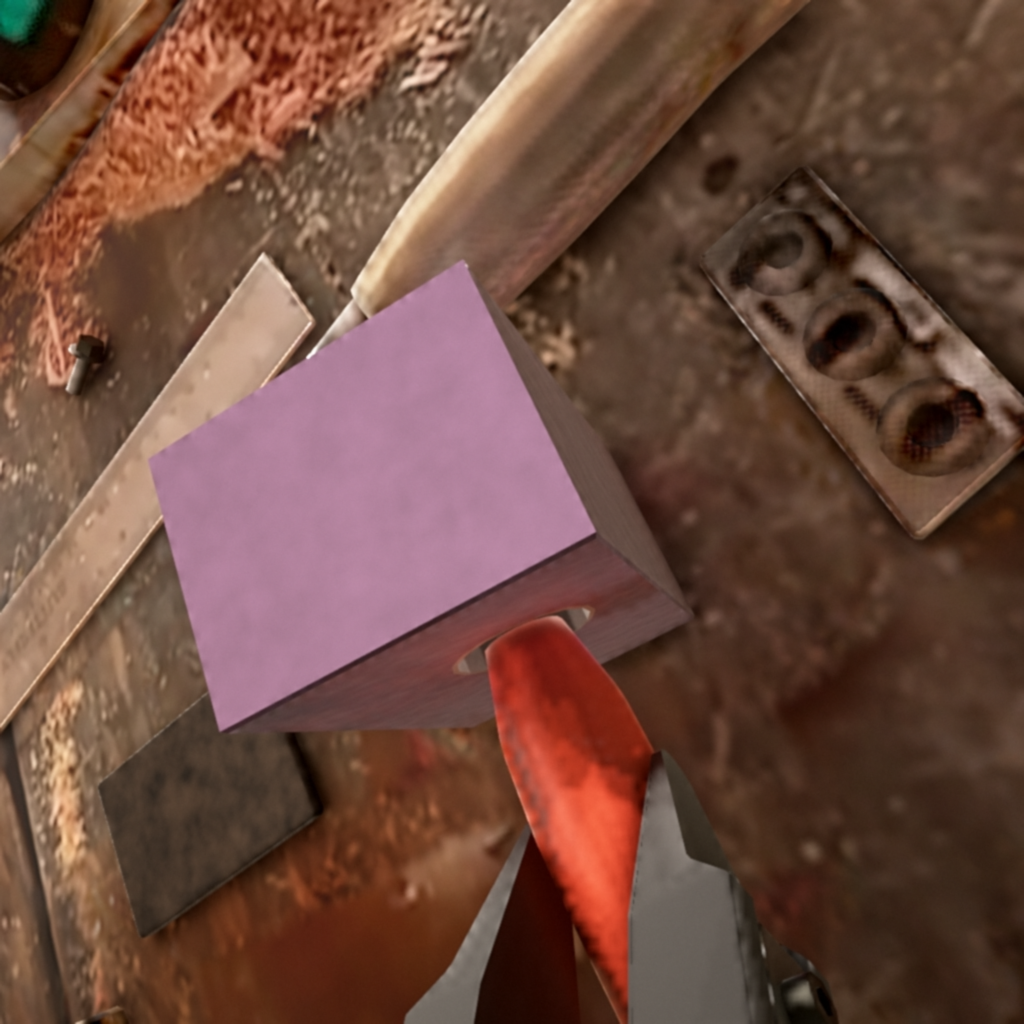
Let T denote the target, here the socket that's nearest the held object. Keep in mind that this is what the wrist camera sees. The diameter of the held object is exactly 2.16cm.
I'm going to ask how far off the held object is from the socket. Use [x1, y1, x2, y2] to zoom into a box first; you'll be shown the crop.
[260, 470, 730, 940]
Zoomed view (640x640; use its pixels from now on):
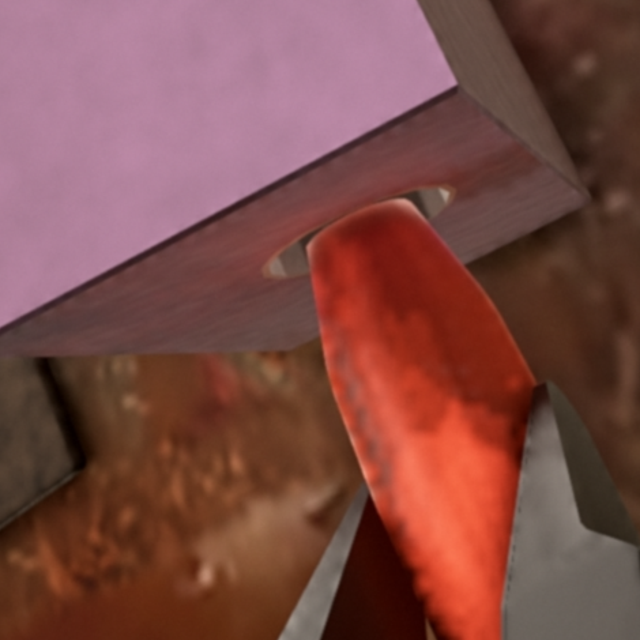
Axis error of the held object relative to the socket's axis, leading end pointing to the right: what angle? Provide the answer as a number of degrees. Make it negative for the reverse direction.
-1.2
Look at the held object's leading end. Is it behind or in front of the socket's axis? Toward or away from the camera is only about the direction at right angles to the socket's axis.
in front
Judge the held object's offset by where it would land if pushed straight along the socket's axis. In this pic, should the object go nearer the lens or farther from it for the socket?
Farther
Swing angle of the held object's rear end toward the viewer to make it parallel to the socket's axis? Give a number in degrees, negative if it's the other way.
-3.3
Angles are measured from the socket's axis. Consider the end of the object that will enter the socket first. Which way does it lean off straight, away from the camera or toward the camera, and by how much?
Away from the camera, 3.3°
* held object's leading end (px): (359, 227)
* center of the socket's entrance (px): (360, 233)
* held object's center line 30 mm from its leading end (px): (469, 470)
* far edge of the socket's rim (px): (368, 251)
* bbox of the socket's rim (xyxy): [269, 187, 448, 276]
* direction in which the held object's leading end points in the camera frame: [-0.40, -0.82, 0.41]
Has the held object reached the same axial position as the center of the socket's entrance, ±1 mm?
yes
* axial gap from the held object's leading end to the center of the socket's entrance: 0.5 mm
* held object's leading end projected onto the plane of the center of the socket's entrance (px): (357, 224)
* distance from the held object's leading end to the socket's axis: 5.2 mm
